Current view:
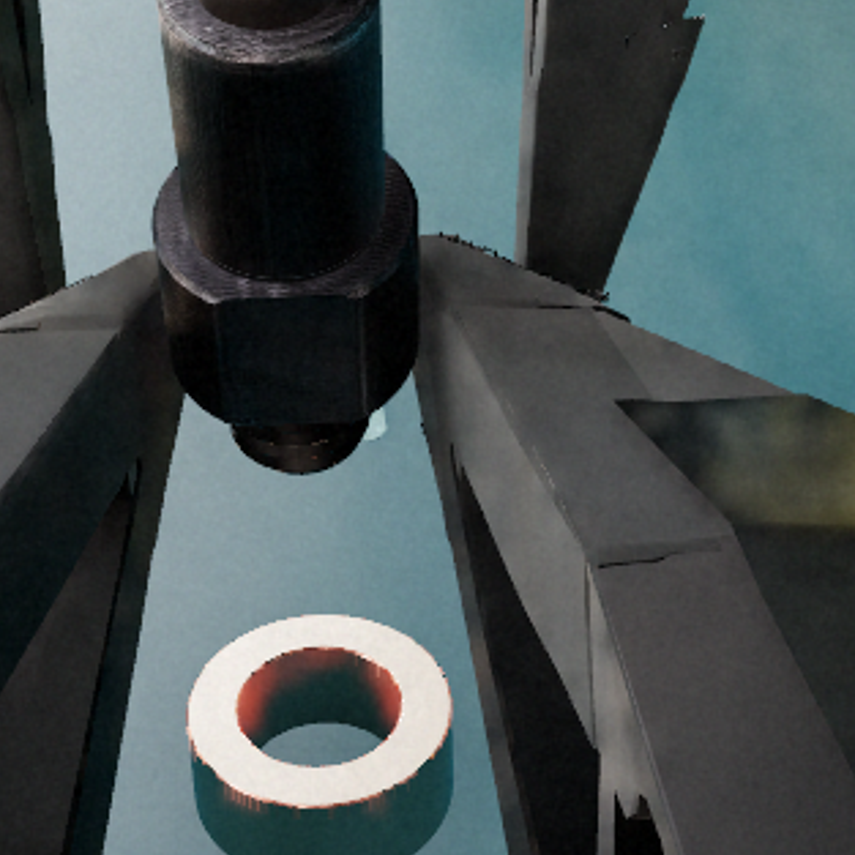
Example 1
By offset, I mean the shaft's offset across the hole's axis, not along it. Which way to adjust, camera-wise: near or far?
Far.

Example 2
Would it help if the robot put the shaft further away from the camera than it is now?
Yes

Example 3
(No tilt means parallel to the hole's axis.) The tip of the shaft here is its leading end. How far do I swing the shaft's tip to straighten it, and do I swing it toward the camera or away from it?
16°, toward the camera

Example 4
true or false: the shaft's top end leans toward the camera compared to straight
true
